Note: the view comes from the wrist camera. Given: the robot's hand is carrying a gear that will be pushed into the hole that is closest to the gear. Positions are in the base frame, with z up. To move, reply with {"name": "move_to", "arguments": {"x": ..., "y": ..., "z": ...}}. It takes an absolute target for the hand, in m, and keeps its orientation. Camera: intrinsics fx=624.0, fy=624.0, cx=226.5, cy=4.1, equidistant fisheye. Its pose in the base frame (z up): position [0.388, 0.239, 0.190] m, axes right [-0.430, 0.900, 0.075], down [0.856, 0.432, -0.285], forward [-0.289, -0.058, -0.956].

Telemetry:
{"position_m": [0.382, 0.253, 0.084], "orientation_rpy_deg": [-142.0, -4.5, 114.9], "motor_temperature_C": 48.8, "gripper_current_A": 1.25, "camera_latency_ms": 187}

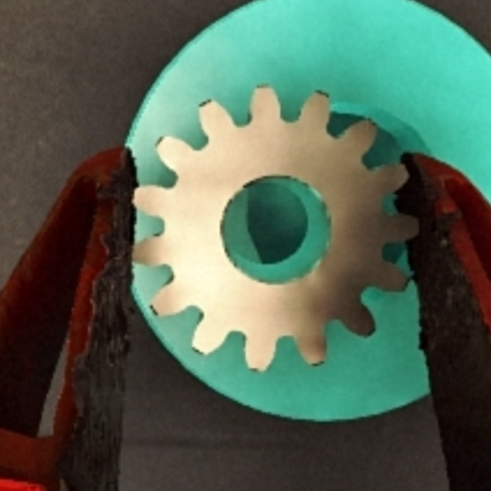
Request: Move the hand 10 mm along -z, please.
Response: {"name": "move_to", "arguments": {"x": 0.382, "y": 0.253, "z": 0.074}}
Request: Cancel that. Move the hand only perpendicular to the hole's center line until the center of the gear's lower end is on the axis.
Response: {"name": "move_to", "arguments": {"x": 0.371, "y": 0.270, "z": 0.084}}
